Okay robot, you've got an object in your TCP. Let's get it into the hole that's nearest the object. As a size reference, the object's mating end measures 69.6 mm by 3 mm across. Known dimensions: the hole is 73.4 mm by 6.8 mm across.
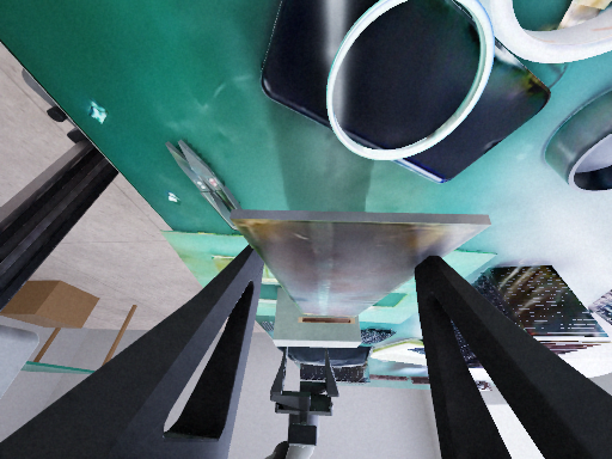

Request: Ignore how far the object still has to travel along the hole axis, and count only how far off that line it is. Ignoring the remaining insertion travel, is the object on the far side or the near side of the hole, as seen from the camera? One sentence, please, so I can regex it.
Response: It is on the near side.
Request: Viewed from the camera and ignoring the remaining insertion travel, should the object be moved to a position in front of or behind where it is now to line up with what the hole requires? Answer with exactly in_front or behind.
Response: behind
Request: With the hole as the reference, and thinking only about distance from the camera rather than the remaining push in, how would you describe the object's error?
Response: Closer to the camera than the target
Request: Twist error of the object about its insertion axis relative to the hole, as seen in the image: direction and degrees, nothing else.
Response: clockwise 3°
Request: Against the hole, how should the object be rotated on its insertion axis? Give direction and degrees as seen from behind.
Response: Anticlockwise 3°
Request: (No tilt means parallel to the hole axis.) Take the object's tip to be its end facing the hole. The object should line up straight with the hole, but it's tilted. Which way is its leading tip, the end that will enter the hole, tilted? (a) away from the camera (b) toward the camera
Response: a
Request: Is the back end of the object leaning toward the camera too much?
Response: Yes
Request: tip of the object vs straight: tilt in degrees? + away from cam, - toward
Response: +12°
